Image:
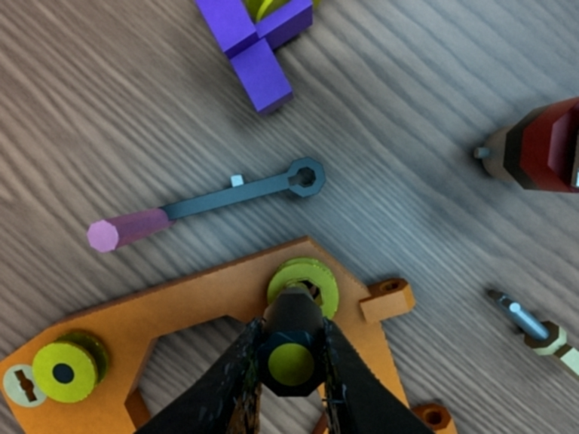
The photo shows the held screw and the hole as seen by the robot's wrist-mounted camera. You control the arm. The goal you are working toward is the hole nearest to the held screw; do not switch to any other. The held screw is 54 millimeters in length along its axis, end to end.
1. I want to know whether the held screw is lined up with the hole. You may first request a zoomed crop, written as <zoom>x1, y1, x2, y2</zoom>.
<zoom>240, 230, 380, 370</zoom>
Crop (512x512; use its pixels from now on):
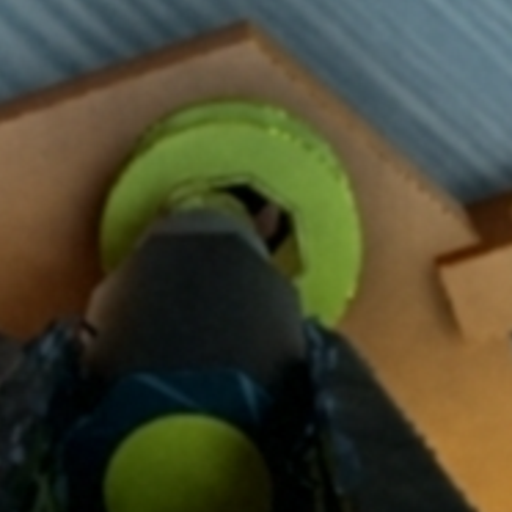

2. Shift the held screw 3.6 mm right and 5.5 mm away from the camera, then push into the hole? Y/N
Yes. It's already straight, so go ahead.

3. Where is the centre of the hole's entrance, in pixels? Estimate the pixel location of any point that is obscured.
[229, 250]

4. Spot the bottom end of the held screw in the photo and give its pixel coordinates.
[203, 220]

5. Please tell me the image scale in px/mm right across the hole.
7.7

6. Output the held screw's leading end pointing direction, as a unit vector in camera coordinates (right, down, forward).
[0.04, -0.15, 0.99]

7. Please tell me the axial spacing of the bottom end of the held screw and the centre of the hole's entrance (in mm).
4.1 mm

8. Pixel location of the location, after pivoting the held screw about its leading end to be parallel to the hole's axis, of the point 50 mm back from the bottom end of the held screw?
[180, 463]

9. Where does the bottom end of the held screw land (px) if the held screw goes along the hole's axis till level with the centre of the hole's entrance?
[204, 207]
